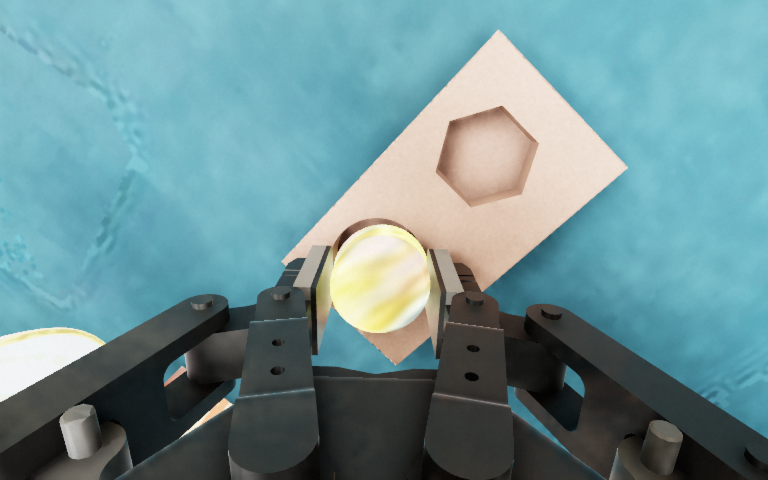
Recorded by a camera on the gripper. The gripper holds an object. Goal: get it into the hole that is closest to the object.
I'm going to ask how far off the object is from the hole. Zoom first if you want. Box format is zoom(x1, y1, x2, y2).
zoom(280, 160, 490, 370)
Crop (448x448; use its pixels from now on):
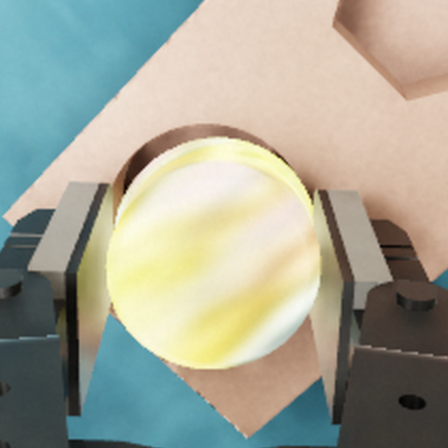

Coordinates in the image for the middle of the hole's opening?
(205, 222)

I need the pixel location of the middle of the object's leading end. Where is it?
(214, 234)

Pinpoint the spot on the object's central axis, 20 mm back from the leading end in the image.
(211, 265)

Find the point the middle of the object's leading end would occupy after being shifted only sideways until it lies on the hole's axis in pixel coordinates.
(202, 230)

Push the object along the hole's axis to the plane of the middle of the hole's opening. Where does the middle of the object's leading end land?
(217, 227)

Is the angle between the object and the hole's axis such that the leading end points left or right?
Left

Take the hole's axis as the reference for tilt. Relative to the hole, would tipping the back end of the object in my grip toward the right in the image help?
No

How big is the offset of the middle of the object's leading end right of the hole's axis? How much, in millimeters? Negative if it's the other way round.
2.2

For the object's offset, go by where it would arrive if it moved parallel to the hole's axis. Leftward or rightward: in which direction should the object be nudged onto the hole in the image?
Leftward

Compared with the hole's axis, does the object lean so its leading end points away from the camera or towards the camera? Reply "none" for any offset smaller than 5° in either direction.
Away
